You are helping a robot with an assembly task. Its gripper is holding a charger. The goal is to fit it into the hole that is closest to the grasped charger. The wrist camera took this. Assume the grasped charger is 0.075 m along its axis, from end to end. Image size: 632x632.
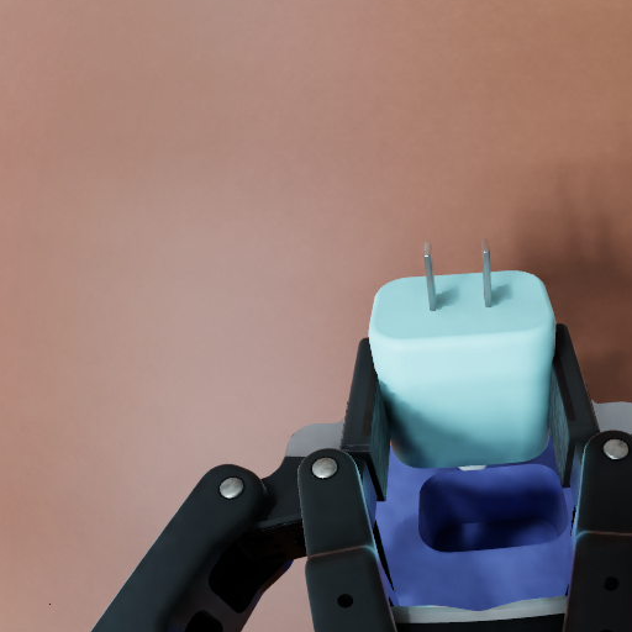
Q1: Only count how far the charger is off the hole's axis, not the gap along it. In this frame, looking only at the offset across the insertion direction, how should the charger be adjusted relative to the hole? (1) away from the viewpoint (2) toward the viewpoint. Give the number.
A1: 2
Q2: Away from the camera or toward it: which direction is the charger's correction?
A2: Toward the camera.
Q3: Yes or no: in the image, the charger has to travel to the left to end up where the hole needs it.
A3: No
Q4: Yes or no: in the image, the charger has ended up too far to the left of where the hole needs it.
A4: Yes
